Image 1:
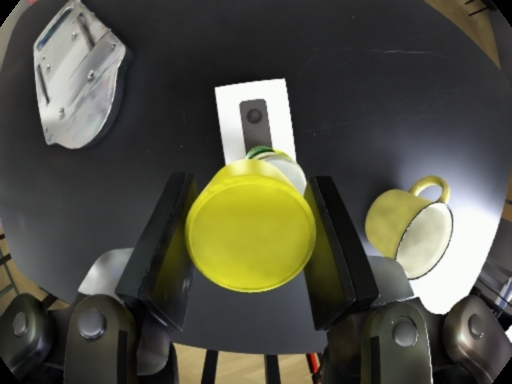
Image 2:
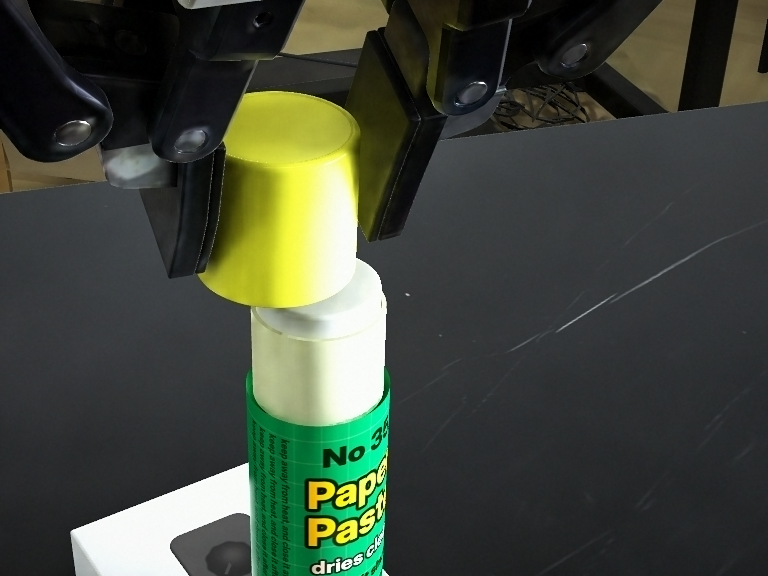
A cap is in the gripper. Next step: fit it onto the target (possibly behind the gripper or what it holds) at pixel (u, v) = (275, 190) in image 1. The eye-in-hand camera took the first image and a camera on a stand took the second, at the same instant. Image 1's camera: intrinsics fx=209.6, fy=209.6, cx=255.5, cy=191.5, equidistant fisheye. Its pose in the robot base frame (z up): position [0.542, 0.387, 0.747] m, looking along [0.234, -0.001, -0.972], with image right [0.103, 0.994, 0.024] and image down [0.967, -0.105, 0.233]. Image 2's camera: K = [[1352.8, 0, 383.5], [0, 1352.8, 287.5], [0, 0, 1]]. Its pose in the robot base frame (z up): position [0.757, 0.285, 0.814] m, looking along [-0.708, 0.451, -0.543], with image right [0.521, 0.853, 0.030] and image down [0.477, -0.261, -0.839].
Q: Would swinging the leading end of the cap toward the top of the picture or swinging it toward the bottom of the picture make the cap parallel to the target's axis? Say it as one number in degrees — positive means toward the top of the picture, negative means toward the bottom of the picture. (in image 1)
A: -2
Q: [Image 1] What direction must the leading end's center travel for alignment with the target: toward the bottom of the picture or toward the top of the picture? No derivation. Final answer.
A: up
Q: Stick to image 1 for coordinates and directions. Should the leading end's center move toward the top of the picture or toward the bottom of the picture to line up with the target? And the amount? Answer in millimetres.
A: 2.4 mm up
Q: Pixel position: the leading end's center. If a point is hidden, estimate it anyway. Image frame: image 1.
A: [249, 202]
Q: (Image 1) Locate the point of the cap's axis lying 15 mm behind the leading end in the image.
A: [250, 219]
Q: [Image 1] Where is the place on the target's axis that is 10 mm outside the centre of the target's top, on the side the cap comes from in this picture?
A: [279, 197]
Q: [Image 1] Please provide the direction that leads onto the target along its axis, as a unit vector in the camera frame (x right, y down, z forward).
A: [-0.02, -0.23, 0.97]
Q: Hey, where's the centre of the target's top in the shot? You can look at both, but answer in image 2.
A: [318, 281]
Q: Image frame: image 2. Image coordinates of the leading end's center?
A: [275, 262]
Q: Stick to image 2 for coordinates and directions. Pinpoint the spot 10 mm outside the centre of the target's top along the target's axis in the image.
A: [318, 237]
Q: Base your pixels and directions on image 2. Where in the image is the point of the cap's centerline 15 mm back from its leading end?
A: [276, 194]
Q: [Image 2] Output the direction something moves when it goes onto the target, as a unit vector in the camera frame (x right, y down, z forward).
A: [-0.03, 0.84, 0.54]
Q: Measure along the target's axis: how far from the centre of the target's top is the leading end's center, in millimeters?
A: 8.1 mm
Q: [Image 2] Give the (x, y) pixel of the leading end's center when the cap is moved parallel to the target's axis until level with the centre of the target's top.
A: [276, 298]
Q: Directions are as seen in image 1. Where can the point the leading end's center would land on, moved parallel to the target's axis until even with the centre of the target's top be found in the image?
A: [249, 196]
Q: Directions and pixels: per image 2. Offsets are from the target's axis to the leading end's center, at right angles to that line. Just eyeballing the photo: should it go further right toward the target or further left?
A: It should go further right.
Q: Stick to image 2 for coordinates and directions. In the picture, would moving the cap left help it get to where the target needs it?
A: No
